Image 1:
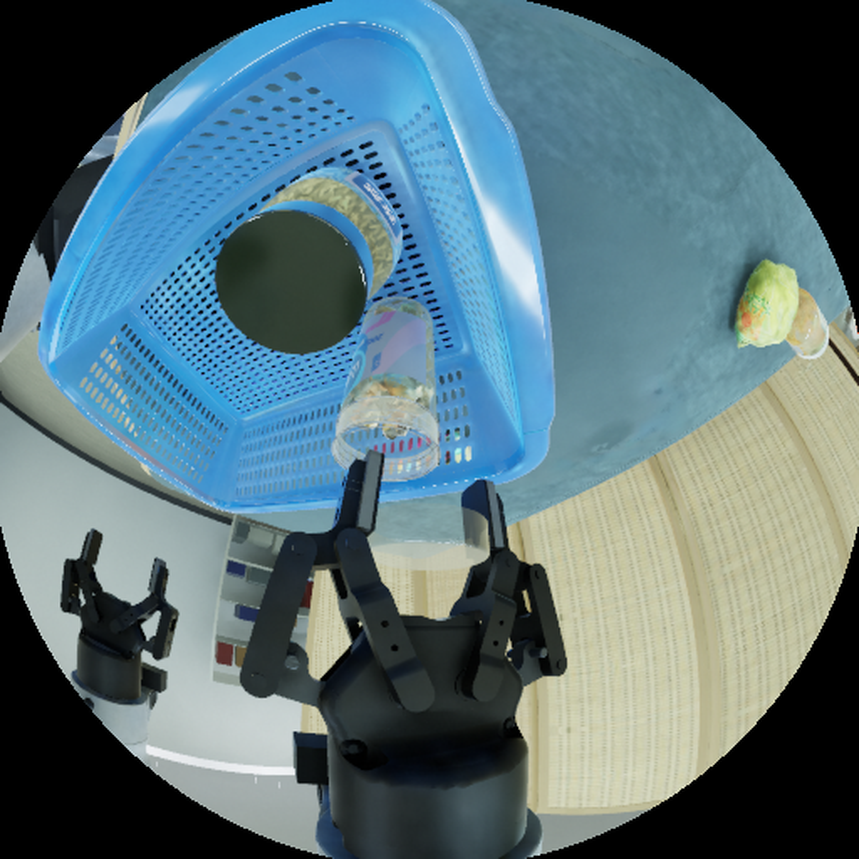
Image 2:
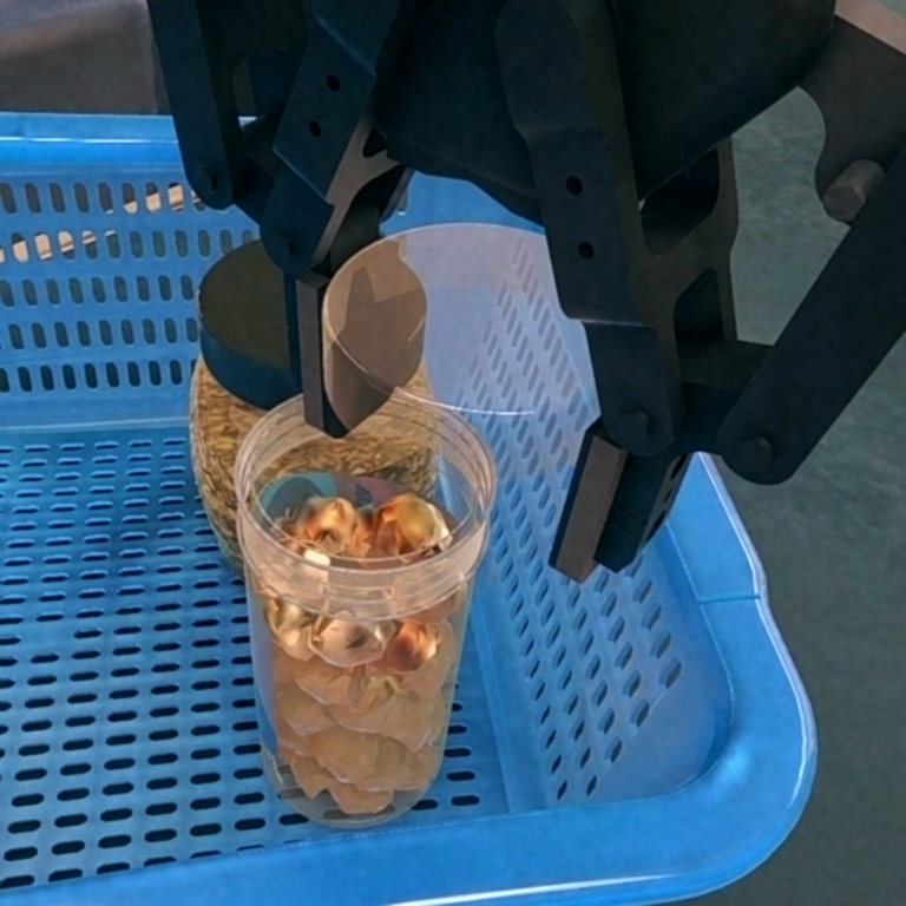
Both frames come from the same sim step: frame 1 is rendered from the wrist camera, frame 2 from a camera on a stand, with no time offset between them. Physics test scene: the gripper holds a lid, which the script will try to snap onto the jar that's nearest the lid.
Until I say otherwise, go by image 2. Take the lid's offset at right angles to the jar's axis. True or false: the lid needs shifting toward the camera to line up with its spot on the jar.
False
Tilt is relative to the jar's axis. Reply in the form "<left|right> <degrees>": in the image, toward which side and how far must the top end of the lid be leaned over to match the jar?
right 2
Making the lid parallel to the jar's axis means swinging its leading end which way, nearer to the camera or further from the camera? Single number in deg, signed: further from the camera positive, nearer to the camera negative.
1
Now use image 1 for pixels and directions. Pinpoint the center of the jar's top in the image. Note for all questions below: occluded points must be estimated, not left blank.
(385, 456)
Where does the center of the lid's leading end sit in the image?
(426, 527)
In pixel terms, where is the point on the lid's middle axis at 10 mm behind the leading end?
(426, 548)
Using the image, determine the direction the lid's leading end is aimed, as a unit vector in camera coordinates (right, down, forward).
[0.02, -0.79, 0.61]
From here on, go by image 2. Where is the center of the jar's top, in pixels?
(367, 469)
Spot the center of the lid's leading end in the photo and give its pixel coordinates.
(475, 373)
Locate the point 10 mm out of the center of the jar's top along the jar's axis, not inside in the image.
(368, 435)
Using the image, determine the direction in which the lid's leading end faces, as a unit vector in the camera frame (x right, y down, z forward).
[-0.06, 0.71, 0.70]
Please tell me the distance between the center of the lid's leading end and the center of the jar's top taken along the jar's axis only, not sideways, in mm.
35.1
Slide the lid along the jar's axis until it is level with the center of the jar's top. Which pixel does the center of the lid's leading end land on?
(456, 501)
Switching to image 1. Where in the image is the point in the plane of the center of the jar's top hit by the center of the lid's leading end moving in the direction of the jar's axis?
(425, 461)
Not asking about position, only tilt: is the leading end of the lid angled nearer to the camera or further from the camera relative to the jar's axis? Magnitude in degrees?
0°
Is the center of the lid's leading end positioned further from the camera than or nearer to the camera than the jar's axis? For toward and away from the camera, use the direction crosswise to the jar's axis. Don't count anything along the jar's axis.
Further
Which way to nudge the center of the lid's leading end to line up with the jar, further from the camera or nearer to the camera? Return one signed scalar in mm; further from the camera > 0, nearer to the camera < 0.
-2.8
